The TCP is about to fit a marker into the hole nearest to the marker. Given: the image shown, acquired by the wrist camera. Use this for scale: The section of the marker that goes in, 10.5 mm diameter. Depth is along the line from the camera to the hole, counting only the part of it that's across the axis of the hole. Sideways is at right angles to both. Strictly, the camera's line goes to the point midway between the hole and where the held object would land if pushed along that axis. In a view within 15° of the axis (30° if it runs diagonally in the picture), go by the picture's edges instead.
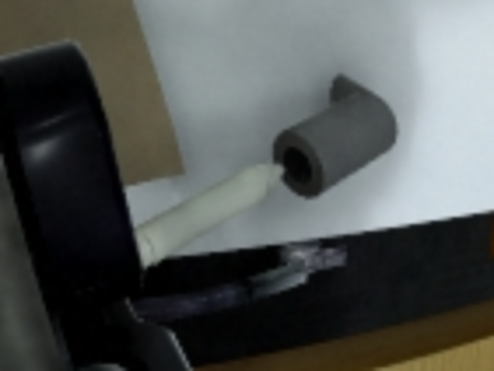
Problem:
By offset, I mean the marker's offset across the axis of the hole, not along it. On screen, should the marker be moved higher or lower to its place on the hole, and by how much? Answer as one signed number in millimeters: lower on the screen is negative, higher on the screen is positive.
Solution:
-1.7 mm
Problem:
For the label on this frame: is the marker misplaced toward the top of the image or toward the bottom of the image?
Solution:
Top
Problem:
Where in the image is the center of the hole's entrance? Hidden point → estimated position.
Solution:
(297, 165)
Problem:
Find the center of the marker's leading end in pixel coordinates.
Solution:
(280, 168)
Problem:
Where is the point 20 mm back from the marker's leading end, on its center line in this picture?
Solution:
(232, 195)
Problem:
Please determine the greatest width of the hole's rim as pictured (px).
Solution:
40
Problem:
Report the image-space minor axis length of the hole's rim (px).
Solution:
24
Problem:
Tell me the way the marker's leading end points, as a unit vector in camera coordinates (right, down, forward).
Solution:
[0.74, -0.36, 0.57]
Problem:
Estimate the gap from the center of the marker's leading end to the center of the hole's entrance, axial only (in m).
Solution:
0.0043
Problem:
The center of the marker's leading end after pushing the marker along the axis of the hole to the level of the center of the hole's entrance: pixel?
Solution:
(290, 162)
